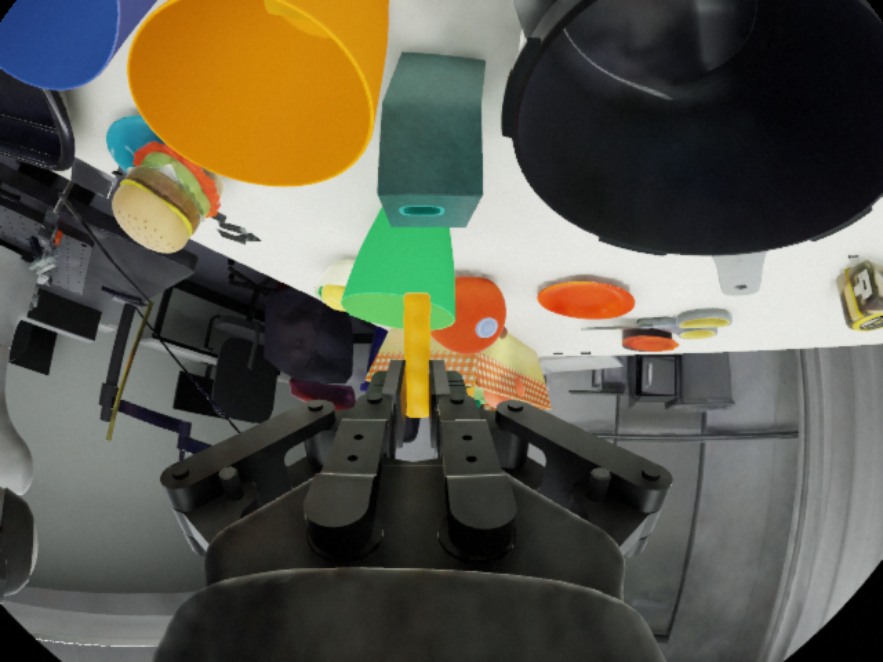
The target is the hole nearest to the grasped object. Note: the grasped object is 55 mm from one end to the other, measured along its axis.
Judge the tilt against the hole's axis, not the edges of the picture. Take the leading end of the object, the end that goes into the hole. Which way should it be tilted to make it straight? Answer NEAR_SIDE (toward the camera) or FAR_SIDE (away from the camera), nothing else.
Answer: FAR_SIDE

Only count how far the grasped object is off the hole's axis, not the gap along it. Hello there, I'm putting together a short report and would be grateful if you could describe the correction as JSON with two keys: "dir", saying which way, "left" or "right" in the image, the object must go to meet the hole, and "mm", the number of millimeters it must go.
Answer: {"dir": "right", "mm": 1.6}

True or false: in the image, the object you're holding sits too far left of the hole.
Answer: True

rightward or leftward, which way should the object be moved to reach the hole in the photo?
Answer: rightward
